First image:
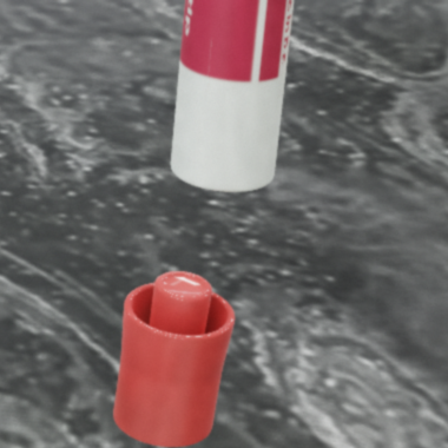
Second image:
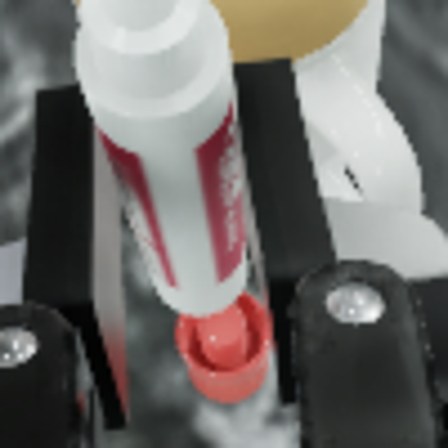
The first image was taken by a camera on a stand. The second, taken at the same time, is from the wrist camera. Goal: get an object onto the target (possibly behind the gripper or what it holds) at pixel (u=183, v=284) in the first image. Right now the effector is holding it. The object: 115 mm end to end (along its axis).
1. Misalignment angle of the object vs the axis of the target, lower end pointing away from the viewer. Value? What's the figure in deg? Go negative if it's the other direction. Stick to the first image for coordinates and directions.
-6

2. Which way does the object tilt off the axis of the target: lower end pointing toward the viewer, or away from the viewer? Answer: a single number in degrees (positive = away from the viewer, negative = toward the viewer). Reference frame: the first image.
-6

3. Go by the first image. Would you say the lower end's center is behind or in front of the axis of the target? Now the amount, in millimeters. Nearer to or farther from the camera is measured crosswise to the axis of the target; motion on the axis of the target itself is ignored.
in front, 1.2 mm

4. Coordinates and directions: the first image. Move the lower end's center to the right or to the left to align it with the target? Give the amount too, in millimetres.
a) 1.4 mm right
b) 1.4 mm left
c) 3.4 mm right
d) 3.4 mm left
d

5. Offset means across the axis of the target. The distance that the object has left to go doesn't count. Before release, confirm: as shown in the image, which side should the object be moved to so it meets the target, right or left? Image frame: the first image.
Left

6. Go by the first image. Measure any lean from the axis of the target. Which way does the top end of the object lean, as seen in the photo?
Left

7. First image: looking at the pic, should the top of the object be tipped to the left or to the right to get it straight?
right

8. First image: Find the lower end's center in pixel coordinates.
(222, 173)

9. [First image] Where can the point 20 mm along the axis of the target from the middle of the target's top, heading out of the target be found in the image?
(200, 178)

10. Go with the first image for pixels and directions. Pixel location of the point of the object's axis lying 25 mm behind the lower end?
(236, 27)

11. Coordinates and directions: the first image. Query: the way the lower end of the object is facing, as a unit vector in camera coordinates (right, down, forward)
[-0.11, 0.90, 0.41]

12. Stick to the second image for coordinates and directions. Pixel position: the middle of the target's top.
(221, 323)

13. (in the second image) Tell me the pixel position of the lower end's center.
(200, 271)

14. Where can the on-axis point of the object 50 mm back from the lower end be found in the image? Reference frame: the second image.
(179, 178)

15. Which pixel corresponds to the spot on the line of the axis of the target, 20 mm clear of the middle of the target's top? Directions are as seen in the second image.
(215, 287)

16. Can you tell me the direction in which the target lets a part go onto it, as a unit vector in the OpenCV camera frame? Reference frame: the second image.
[0.10, 0.52, 0.85]

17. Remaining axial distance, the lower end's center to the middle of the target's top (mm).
22.1 mm

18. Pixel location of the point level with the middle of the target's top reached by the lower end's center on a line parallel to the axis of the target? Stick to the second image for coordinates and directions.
(208, 312)

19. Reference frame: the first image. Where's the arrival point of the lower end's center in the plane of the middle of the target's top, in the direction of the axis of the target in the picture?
(203, 291)
